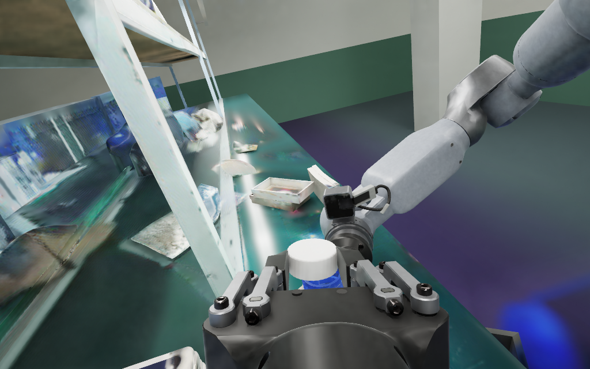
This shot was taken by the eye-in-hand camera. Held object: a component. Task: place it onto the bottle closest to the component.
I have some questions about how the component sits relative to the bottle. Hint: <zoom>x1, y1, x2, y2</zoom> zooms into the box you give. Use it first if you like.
<zoom>250, 220, 350, 320</zoom>
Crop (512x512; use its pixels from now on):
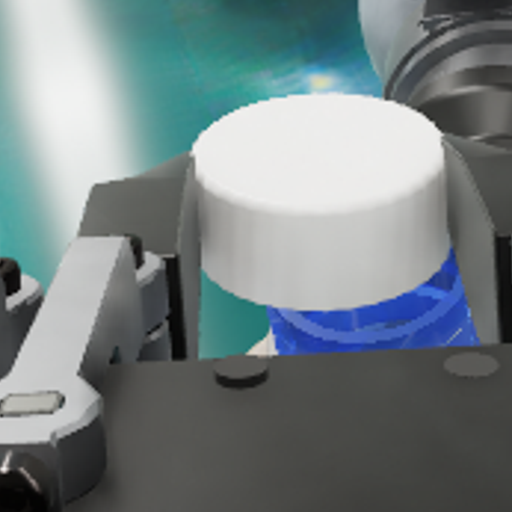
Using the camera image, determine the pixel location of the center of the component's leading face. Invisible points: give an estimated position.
[322, 241]
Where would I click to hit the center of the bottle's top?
[369, 267]
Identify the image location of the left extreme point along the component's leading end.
[195, 251]
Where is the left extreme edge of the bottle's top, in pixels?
[267, 288]
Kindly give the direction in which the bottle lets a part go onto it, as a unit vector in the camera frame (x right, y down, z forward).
[0.19, 0.90, 0.40]
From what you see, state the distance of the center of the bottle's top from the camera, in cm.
23.7 cm
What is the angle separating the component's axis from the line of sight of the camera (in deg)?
60 degrees
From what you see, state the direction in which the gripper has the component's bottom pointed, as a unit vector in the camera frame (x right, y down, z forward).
[0.07, 0.97, 0.24]
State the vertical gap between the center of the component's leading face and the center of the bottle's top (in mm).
6 mm
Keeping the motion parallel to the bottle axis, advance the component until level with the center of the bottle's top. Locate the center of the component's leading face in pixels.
[330, 274]
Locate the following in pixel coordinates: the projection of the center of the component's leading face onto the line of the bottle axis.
[363, 234]
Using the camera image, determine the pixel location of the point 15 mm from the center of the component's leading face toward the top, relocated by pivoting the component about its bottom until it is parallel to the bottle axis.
[304, 156]
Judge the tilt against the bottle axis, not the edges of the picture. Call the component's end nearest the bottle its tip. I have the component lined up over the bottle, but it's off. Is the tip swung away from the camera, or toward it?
Toward the camera.
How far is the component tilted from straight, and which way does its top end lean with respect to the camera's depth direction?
9 degrees, top end away from the camera
